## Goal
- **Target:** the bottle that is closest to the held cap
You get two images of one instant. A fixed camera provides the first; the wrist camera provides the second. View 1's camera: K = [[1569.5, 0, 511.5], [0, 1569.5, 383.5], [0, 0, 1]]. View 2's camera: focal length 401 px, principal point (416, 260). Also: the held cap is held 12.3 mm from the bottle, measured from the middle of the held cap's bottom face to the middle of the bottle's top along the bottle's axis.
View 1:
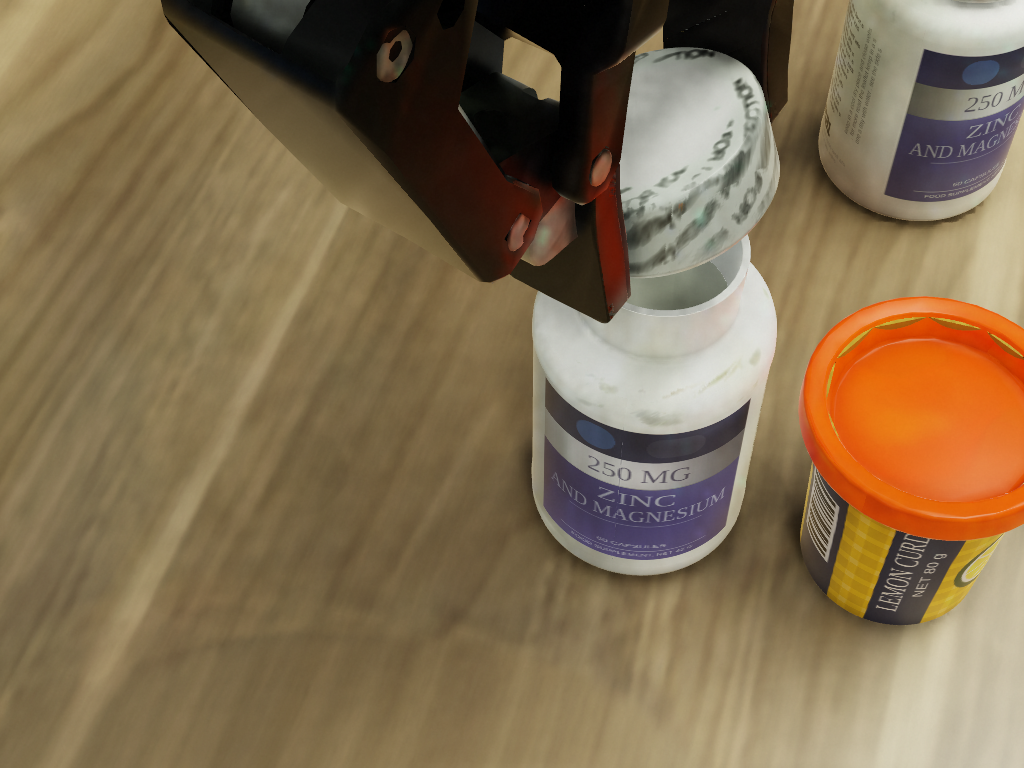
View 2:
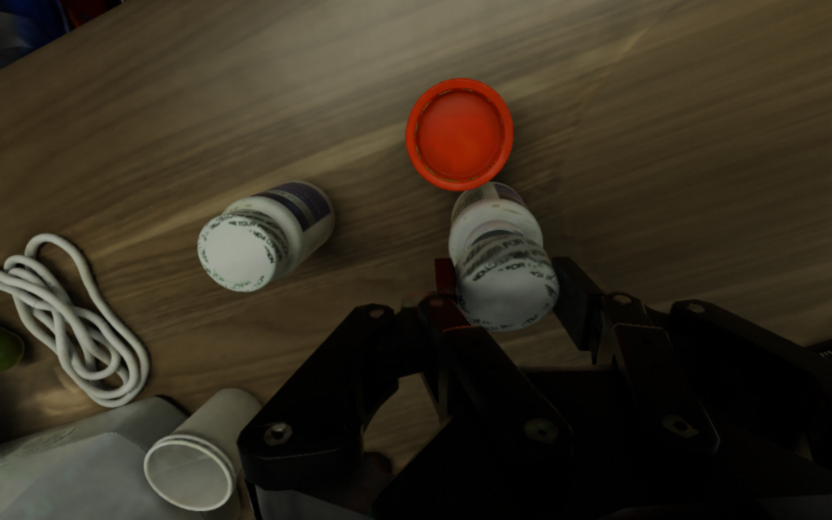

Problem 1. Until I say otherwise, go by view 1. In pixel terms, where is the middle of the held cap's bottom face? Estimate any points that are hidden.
(669, 199)
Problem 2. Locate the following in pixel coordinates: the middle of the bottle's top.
(662, 246)
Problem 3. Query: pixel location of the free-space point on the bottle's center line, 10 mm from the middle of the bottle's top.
(666, 208)
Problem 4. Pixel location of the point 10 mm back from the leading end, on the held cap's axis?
(652, 156)
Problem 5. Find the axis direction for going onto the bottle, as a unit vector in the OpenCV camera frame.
[0.01, 0.57, 0.82]
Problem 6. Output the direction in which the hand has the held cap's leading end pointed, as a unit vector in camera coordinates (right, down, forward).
[0.34, 0.63, 0.70]
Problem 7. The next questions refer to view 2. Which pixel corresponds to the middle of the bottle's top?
(498, 261)
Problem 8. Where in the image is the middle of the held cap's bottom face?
(500, 270)
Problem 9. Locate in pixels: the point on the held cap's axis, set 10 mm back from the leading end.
(504, 286)
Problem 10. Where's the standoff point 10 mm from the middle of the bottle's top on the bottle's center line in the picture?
(500, 268)
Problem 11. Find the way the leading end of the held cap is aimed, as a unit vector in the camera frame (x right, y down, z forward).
[0.00, -0.63, 0.78]
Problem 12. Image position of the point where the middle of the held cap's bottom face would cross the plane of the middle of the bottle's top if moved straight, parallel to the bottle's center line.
(498, 260)
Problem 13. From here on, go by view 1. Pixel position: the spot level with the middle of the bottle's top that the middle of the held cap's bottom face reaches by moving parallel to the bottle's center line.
(664, 246)
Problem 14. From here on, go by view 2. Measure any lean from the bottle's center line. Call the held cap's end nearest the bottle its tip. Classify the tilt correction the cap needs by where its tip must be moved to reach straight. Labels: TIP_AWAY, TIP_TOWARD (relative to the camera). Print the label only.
TIP_AWAY
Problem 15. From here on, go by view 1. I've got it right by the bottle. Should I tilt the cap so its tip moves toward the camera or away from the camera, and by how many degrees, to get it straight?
Tip away from the camera, 5°
